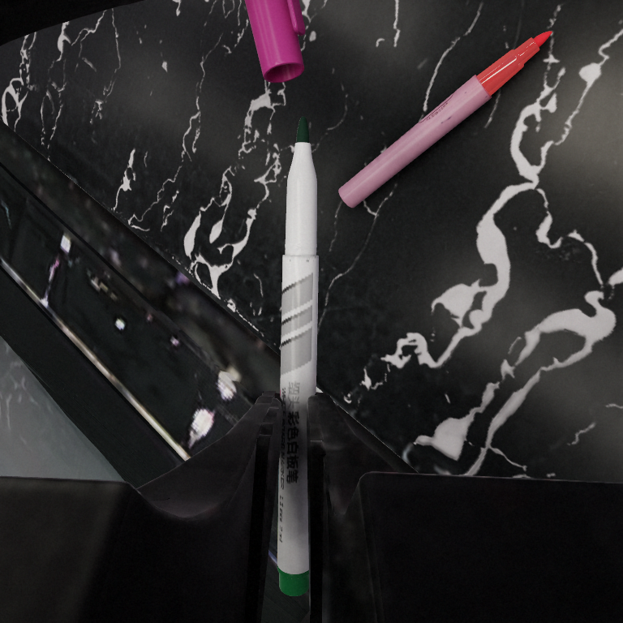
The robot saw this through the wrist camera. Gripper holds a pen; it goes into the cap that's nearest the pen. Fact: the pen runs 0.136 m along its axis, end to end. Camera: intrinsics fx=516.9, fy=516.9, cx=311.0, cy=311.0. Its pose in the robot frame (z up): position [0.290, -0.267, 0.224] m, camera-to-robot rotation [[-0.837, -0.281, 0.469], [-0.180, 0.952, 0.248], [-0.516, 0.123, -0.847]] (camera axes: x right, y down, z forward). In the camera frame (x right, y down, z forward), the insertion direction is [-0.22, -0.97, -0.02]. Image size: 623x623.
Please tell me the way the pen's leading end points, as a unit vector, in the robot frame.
[0.19, -0.98, 0.00]
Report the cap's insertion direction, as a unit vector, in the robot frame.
[0.45, -0.89, 0.01]
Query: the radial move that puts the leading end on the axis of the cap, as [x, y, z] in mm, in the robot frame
[0.7, 0.4, 3.5]
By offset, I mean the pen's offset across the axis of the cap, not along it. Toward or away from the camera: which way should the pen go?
Toward the camera
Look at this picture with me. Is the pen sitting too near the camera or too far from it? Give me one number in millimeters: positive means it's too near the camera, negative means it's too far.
-2.7 mm
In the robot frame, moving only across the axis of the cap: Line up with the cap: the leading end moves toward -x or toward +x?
+x
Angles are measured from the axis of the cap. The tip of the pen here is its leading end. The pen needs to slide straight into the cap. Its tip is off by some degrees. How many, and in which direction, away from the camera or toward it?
7 degrees, toward the camera.
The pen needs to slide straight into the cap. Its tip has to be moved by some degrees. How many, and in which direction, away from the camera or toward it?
7 degrees, away from the camera.
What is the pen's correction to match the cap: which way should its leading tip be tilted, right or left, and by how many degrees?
Left, 15 degrees
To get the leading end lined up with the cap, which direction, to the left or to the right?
Left
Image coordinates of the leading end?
(303, 116)
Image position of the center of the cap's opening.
(284, 73)
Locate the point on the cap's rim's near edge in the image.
(282, 65)
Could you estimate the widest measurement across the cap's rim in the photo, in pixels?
36 px
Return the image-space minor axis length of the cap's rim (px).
16 px
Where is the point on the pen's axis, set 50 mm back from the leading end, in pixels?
(299, 305)
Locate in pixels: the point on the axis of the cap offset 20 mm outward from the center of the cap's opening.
(301, 149)
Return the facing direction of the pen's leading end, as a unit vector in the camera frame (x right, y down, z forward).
[0.02, -0.99, -0.16]
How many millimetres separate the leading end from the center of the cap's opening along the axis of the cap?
10.9 mm
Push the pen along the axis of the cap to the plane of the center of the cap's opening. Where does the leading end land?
(294, 75)
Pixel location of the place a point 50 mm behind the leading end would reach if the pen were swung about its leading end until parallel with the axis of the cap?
(346, 302)
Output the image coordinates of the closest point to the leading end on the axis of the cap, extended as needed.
(293, 115)
